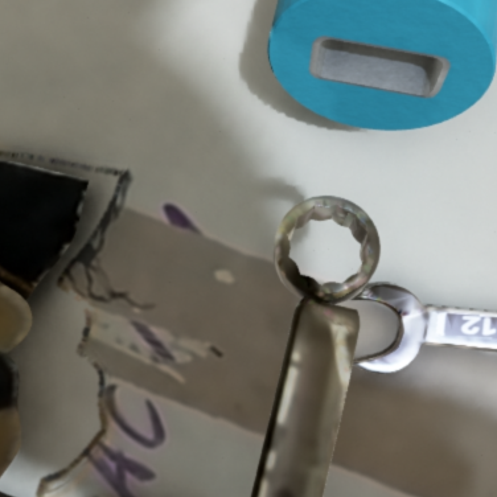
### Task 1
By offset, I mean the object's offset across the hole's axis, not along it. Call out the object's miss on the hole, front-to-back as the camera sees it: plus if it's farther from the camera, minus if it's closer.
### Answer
-2.0 mm
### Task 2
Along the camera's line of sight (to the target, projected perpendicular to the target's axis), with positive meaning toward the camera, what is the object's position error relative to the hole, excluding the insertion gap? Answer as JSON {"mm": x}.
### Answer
{"mm": 2.0}
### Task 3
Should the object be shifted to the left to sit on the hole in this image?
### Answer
No
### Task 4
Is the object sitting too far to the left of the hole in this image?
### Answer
Yes
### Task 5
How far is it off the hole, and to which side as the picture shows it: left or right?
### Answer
3.2 mm to the left
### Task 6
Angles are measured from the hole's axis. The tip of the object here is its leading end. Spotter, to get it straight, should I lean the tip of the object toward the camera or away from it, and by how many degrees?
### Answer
Away from the camera, 4°
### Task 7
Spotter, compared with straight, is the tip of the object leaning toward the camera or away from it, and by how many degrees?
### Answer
Toward the camera, 4°
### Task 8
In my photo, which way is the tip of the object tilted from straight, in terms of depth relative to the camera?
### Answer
Toward the camera
